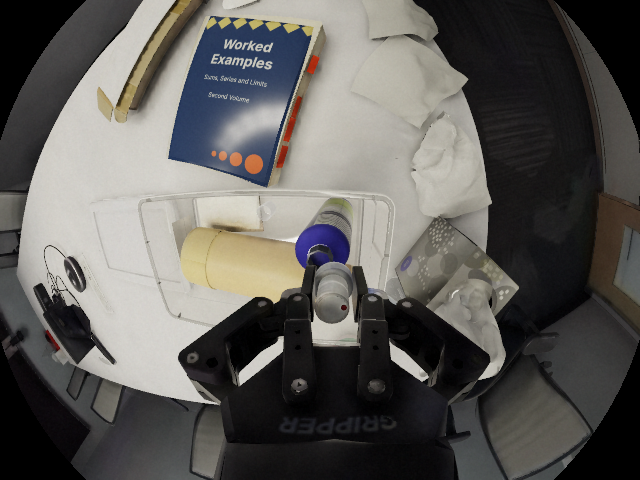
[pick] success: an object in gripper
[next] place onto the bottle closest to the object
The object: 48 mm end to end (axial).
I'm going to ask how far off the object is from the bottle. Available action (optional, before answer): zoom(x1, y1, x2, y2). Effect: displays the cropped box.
zoom(260, 210, 400, 350)
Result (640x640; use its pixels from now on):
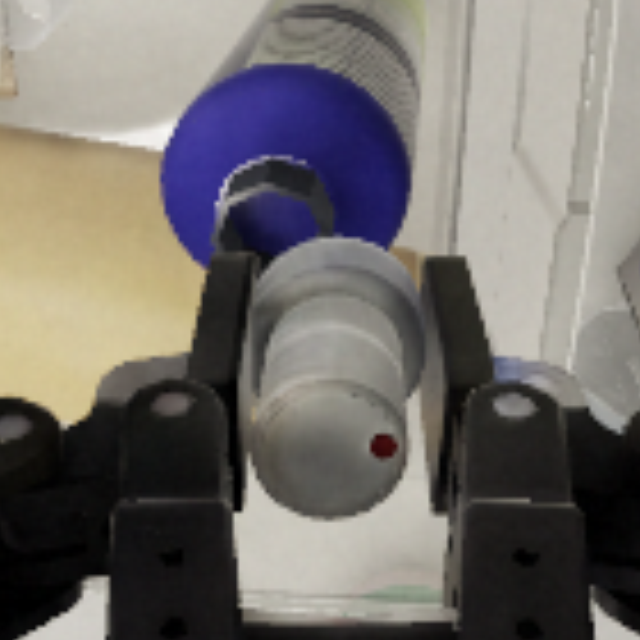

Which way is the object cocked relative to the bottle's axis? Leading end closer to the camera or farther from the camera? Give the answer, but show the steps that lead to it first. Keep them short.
Leading end at (336, 320)
30 mm back along its center line: (340, 394)
If it were straight, that would be at (326, 434)
The difference has a component of 39.0 px closer to the camera
At about 6.0 px/mm, that's 39.0 / 6.0 = 6.5 mm
Its tail end leans asin(6.5 / 30) = 13° that way, so its leading end points farther from the camera
Final answer: Farther

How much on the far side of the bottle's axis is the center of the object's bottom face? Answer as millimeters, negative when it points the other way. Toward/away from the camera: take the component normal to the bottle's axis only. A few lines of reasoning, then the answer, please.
Leading end at (336, 320), bottle at (270, 238)
Gap along the axis ≈ 29.5 mm
Pushed straight on, it lands at (342, 237)
Its miss has a component of 11.4 px closer to the camera
Scale that way ≈ 4.83 px/mm
Offset = 11.4 / 4.83 = 2.4 mm
Final answer: -2.4
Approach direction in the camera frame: [0.09, -0.36, 0.93]
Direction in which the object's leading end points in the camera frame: [0.04, -0.16, 0.99]
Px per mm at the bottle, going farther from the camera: 4.8
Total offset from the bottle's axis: 13.3 mm
